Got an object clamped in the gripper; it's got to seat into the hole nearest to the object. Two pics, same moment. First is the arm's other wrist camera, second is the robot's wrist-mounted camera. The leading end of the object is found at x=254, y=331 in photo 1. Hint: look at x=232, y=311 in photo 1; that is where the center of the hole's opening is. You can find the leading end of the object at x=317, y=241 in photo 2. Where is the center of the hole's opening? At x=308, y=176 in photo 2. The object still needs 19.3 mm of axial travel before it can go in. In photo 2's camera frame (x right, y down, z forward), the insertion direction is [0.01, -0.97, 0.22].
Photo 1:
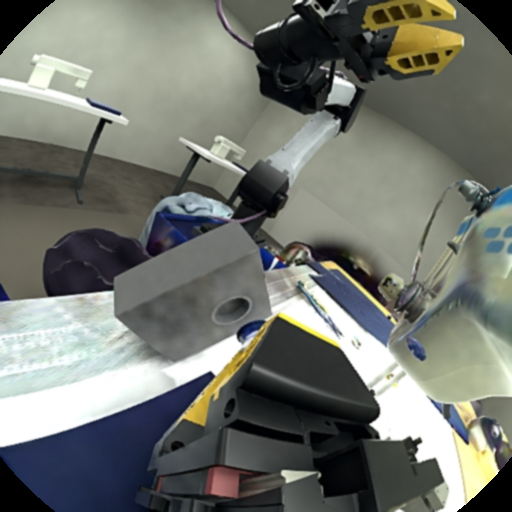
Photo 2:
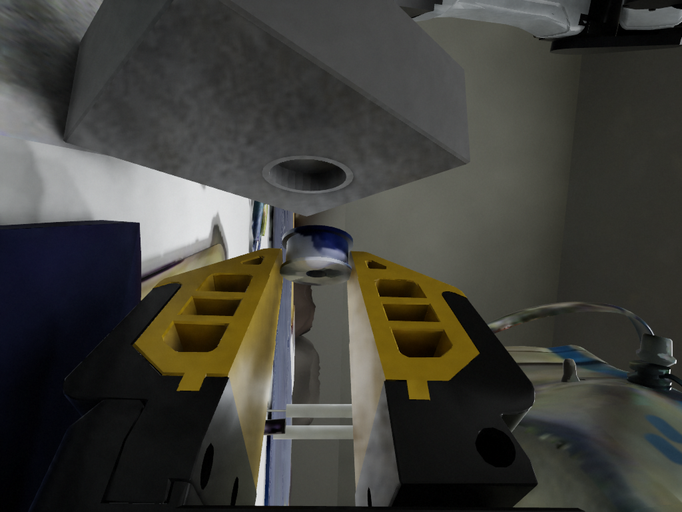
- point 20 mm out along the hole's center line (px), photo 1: x=245, y=336
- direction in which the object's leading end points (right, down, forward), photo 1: [-0.31, -0.56, 0.77]
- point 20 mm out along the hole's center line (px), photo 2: x=306, y=239
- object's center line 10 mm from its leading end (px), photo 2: x=316, y=271
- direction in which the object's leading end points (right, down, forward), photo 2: [0.01, -0.92, 0.39]
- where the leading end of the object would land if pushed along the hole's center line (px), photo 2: x=319, y=182
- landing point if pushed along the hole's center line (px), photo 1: x=240, y=308
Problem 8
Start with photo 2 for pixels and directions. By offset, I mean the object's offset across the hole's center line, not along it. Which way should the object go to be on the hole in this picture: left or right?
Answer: left
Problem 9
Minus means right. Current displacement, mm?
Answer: -3.5 mm
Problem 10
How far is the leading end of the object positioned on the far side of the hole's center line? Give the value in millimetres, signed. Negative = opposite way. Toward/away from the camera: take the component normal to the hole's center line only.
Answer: 4.7
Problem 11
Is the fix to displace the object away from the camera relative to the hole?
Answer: No
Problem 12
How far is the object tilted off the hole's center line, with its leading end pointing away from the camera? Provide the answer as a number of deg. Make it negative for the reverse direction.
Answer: 10
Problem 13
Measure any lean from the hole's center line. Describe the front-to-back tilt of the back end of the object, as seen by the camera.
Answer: Leaning toward the camera
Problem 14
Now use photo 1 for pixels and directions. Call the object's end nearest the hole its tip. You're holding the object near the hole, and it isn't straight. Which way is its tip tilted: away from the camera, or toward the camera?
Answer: away
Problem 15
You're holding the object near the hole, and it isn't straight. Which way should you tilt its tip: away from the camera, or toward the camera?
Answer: toward
